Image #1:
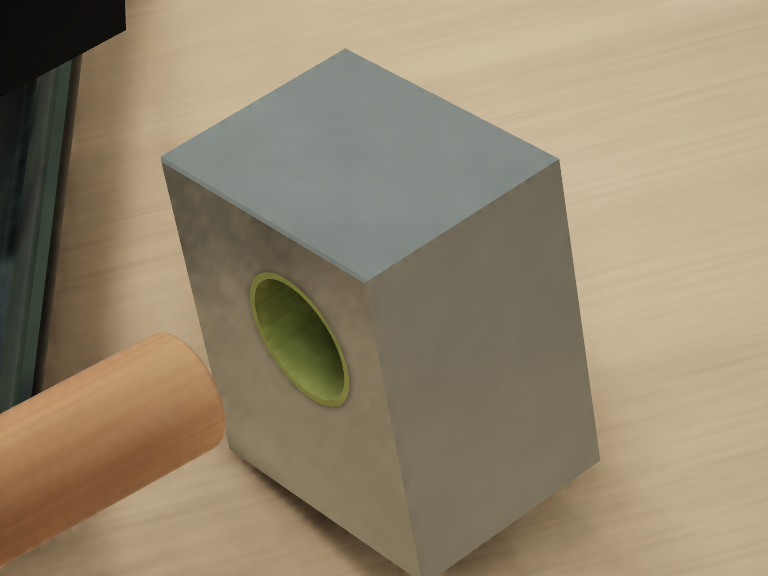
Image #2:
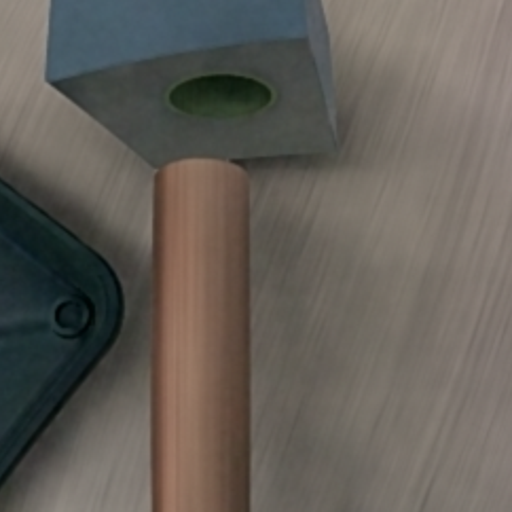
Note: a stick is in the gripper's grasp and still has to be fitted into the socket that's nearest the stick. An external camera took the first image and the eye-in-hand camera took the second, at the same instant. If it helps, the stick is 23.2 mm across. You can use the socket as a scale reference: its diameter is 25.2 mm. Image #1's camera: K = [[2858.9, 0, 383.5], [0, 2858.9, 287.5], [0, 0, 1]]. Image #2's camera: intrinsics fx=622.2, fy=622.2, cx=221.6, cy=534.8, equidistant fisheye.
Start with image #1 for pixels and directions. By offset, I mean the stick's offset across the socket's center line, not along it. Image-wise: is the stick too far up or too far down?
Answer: Too far up
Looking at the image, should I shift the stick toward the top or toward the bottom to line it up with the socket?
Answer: Shift it toward the bottom of the image.
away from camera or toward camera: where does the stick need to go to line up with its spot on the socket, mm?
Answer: toward camera, 4.1 mm
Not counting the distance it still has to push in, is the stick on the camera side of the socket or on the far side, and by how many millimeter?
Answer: On the far side, 4.1 mm.
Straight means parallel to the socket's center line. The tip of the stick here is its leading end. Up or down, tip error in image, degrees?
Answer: Down 4°
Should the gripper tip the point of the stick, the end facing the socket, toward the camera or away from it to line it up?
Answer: Toward the camera
